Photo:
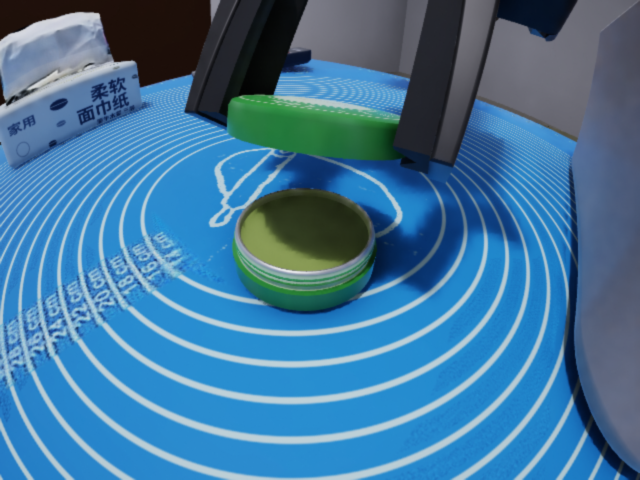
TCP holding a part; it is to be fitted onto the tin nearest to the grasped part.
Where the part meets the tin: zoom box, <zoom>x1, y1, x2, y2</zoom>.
<zoom>180, 50, 440, 310</zoom>
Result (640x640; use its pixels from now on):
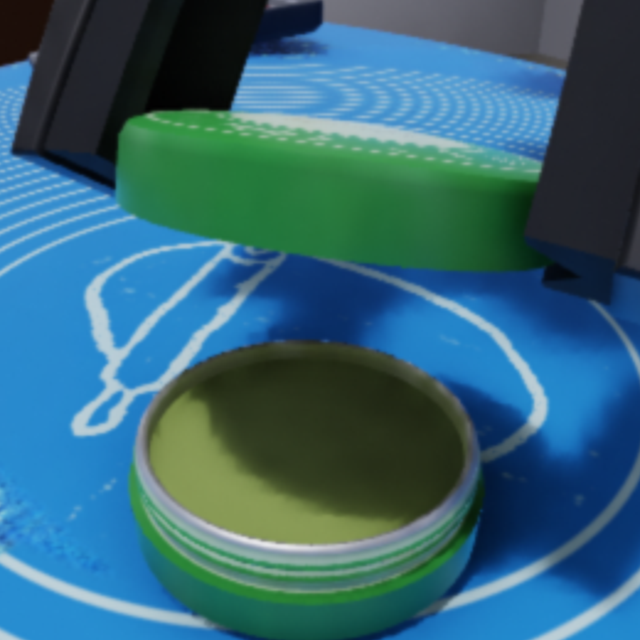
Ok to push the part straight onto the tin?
Not yet. Swing the part's top 5° left and 11° towards the camera, pivoting on its bottom. Move the part 2.5 mm left and 3.9 mm towards the camera. Then slide it straight on.
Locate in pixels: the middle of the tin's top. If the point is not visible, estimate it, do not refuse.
(307, 425)
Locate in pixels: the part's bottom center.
(339, 211)
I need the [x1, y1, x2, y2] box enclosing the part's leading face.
[114, 175, 559, 274]
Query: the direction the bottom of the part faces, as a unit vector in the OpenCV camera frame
[-0.13, 0.87, 0.48]
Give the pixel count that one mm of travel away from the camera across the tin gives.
5.1
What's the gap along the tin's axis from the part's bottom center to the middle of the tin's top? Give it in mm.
25.3 mm
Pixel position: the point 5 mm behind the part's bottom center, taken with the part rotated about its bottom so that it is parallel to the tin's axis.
(342, 166)
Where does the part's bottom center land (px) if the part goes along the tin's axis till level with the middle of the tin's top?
(329, 406)
